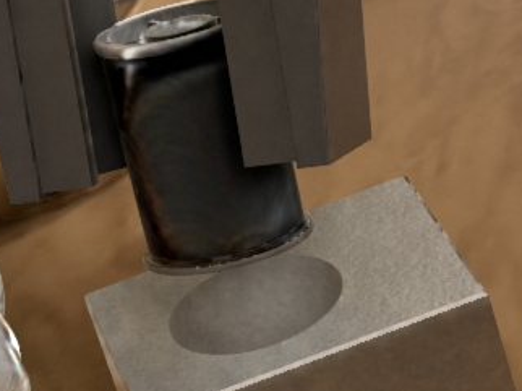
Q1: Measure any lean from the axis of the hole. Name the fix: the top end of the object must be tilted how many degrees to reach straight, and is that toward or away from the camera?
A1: 12 degrees toward the camera

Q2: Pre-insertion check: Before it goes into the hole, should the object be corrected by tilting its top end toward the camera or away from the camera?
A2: Its top end should be tilted 12° toward the camera.

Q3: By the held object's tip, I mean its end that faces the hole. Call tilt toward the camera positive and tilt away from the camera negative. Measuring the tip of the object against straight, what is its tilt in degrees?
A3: +12°

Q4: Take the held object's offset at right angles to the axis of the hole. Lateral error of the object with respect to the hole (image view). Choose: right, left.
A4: Left

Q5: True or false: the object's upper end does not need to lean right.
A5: true

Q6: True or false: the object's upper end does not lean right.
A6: false

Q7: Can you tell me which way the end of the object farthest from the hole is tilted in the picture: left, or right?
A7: Right
